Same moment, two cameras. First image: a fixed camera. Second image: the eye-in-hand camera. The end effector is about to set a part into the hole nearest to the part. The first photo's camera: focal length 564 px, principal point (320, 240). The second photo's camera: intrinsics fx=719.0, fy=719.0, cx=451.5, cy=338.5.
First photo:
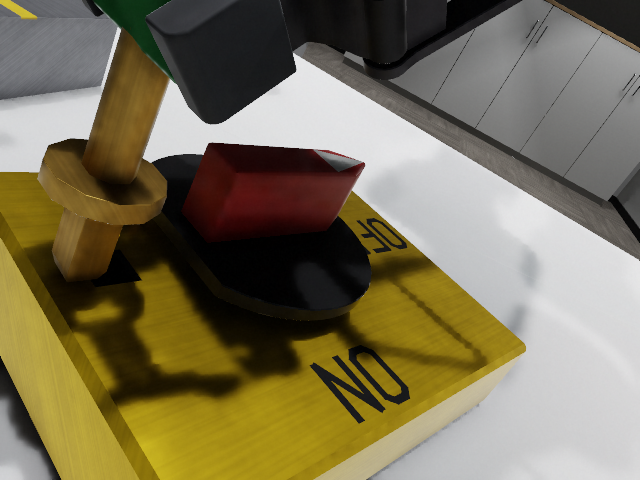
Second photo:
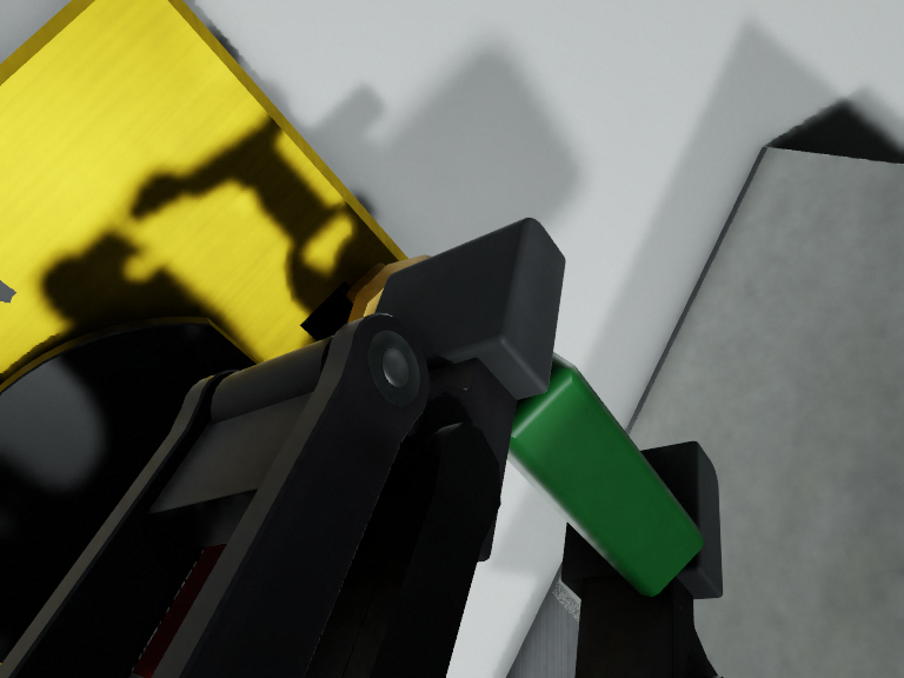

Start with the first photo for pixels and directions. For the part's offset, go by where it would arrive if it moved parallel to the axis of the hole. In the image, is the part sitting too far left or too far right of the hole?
Left
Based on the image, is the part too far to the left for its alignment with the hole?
Yes
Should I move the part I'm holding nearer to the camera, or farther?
I should move it farther.
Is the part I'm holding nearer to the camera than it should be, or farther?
It's nearer than it should be.
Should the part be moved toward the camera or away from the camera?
away from the camera
